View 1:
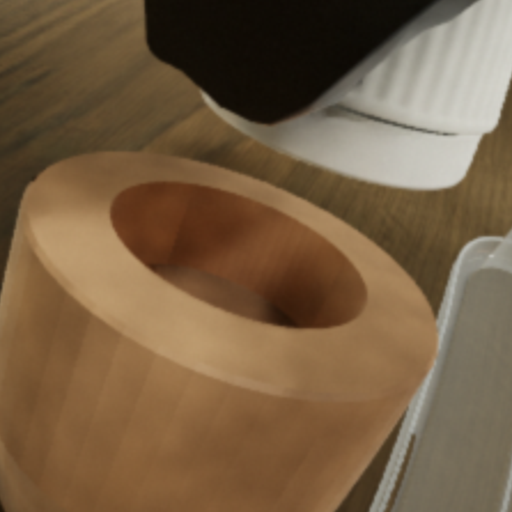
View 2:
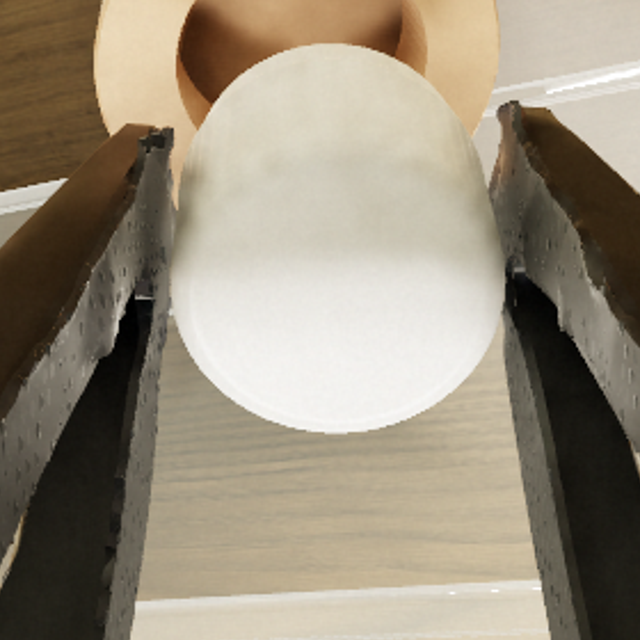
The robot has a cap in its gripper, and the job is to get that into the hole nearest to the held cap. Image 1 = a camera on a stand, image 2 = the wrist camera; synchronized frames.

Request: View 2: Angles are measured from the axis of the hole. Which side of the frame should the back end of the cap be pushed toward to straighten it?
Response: Right

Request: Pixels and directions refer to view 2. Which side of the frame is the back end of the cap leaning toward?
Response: Left

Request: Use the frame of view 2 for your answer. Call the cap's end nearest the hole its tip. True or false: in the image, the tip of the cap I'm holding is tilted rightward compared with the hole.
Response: True

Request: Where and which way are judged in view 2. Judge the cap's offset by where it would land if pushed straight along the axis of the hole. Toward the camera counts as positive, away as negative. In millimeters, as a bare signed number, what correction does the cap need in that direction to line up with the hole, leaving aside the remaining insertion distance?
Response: 4.6
